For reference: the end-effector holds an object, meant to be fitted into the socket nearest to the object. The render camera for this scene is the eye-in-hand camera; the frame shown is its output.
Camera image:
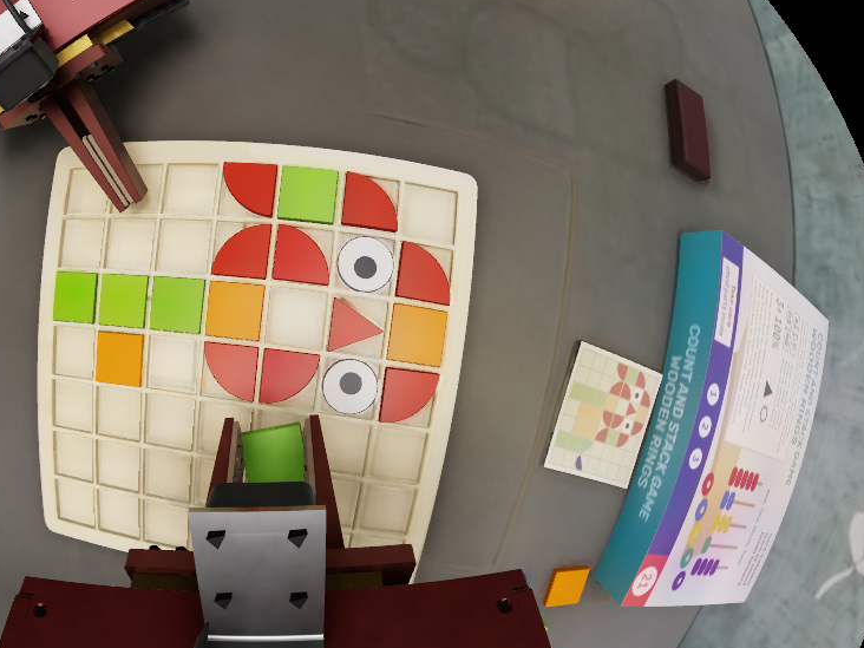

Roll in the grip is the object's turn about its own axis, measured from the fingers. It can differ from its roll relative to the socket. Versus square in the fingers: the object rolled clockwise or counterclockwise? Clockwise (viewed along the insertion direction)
counterclockwise
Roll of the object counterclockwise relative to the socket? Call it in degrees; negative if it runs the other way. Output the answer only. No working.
18.1
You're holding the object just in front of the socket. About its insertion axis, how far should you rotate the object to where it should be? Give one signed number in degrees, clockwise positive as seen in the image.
+18.1°
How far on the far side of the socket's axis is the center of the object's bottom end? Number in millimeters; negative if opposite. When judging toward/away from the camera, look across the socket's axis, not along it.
0.1
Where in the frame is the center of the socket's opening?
(281, 440)
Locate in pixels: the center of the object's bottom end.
(275, 456)
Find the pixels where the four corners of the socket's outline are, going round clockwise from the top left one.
(257, 409), (312, 416), (304, 470), (251, 462)
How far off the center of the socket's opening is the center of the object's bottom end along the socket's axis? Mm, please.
25.1 mm
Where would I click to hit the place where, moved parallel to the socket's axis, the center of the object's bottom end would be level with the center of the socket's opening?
(280, 440)
